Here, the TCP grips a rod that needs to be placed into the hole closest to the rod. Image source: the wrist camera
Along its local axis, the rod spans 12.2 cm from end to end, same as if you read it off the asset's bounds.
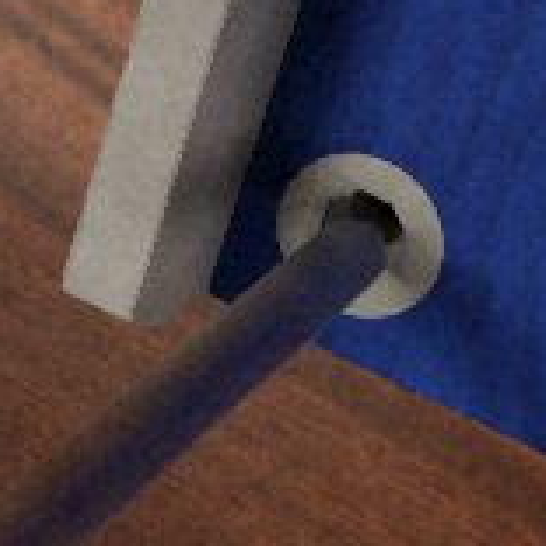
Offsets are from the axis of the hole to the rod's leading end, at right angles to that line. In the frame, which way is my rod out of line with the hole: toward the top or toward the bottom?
top
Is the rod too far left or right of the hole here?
right
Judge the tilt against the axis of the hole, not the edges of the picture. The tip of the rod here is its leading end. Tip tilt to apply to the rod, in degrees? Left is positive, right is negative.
+2°
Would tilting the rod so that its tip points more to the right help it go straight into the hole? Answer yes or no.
no
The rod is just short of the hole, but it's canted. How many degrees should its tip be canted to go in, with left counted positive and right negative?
+2°
